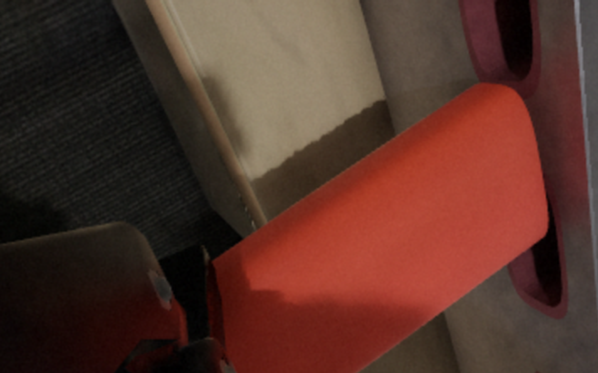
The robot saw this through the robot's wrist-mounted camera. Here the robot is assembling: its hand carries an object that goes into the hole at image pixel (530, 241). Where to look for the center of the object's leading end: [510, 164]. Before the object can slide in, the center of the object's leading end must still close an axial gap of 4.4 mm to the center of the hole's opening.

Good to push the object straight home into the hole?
Not yet. Swing the object's back end 4° toward the top of the picture, pivoting on its leading end. Move the object 19 mm toward the bottom of the picture and 17 mm further from the camera. Then guide it straight in.
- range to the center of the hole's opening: 16.8 cm
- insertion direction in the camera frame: [0.85, -0.51, 0.16]
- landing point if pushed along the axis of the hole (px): [525, 156]
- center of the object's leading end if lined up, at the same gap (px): [516, 249]
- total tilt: 4°
